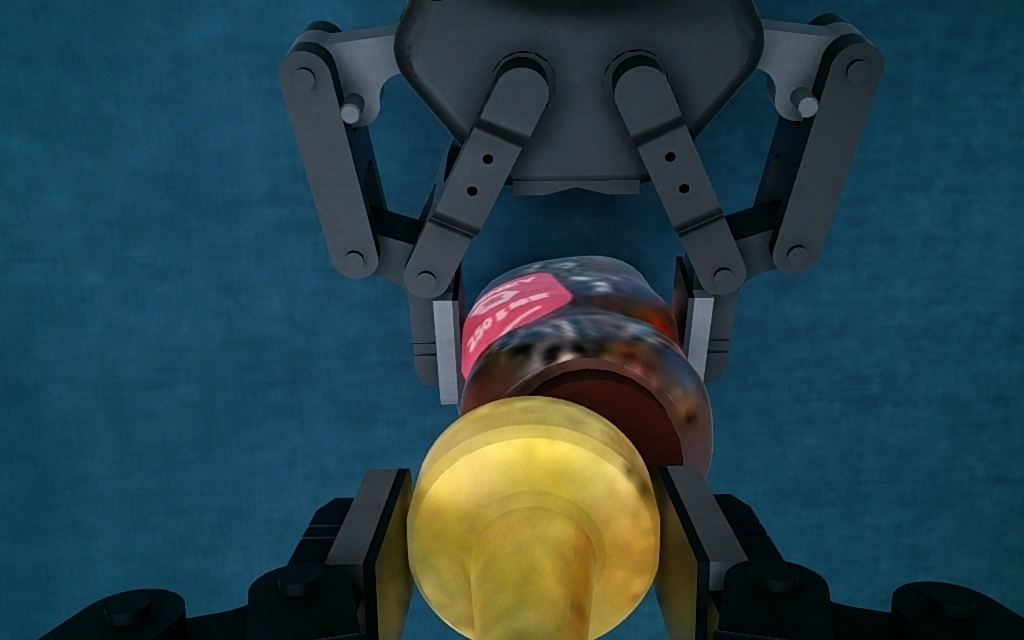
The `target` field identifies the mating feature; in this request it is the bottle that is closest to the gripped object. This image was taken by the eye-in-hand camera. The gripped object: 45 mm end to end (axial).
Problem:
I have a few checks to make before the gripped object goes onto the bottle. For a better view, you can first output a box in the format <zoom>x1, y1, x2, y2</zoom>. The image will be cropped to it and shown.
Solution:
<zoom>240, 90, 790, 640</zoom>
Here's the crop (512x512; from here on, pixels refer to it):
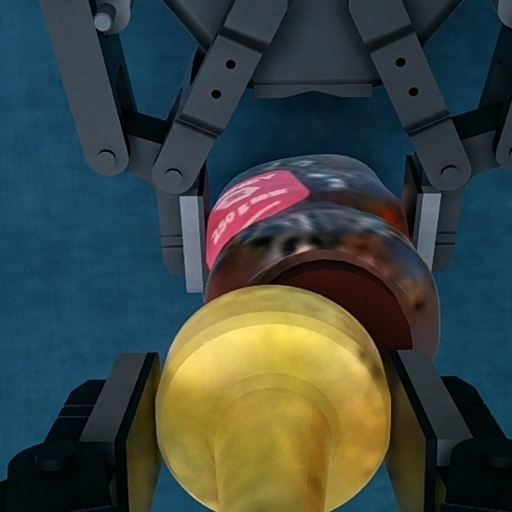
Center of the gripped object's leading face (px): [272, 387]
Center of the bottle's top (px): [329, 350]
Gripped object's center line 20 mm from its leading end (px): [273, 442]
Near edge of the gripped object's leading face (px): [255, 283]
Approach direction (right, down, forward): [0.00, -0.20, 0.98]
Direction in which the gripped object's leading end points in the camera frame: [0.02, -0.26, 0.96]
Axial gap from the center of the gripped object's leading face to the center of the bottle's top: 26.8 mm
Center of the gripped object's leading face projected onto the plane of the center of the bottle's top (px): [269, 338]
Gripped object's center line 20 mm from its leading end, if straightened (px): [275, 435]
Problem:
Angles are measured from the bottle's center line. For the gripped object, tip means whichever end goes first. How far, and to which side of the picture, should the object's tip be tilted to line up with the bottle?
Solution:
2° to the left
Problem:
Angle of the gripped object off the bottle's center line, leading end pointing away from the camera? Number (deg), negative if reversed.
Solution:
-4
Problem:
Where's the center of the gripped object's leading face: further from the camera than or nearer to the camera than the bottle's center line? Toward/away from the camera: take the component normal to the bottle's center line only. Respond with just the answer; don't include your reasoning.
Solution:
Nearer
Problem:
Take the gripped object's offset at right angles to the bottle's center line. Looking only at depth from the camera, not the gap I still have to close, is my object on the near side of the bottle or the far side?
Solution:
It's on the near side.
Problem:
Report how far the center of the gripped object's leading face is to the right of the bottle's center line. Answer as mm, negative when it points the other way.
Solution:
-12.5
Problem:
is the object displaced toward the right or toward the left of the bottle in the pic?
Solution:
toward the left
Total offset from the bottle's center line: 13.4 mm
